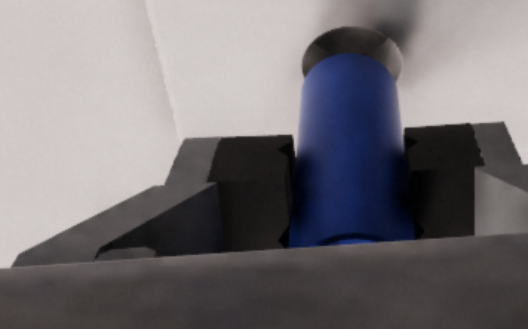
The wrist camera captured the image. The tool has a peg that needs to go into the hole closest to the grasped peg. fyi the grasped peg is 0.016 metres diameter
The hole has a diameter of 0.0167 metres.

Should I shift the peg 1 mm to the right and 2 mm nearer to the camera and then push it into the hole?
Not yet. Swing the peg's tail end 13° further from the camera, pivoting on its leading end. Then make that move, and guide it straight in.
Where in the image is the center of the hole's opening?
[352, 66]
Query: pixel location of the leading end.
[349, 95]
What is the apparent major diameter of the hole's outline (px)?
99 px
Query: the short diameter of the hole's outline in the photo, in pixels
76 px
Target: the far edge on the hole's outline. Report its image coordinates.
[355, 103]
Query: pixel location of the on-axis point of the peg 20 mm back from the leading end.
[351, 159]
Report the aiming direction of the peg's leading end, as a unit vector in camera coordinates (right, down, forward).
[-0.14, -0.50, 0.85]
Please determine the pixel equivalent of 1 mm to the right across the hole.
5.9
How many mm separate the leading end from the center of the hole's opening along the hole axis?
6 mm
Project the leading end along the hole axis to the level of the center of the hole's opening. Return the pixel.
[348, 73]
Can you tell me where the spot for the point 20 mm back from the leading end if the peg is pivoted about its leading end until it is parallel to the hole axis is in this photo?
[355, 181]
